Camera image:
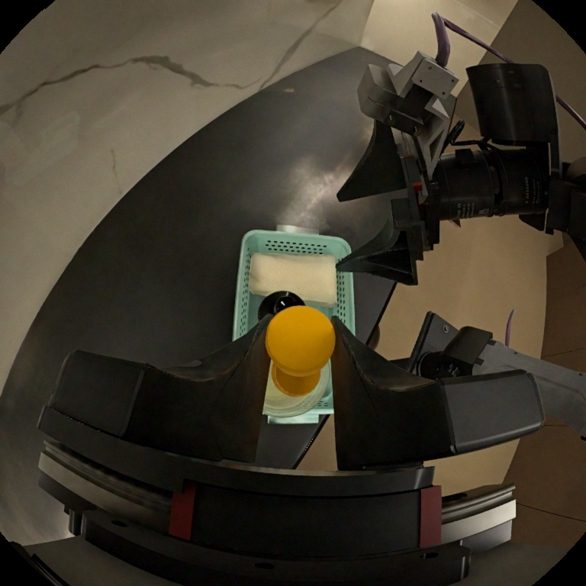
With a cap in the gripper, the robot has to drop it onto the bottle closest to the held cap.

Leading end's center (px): (300, 345)
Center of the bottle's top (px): (298, 372)
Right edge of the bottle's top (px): (320, 372)
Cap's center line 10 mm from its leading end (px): (300, 340)
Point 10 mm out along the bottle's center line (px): (301, 372)
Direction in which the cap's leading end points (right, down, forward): [0.04, 0.43, 0.90]

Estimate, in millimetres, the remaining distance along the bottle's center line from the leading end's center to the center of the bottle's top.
Unclear from nearly end-on: roughly 12 to 29 mm. A look from the side would settle it.
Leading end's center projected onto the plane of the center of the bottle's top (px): (294, 349)
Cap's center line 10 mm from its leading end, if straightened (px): (303, 343)

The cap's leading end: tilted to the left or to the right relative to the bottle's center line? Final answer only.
Right

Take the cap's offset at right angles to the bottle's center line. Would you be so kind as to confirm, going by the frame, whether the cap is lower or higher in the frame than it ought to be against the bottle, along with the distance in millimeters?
Higher, 13.9 mm

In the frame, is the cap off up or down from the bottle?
up

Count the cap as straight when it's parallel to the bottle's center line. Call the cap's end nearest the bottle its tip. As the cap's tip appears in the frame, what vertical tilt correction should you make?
Tip tilted up

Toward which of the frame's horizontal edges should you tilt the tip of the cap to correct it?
Toward the top edge
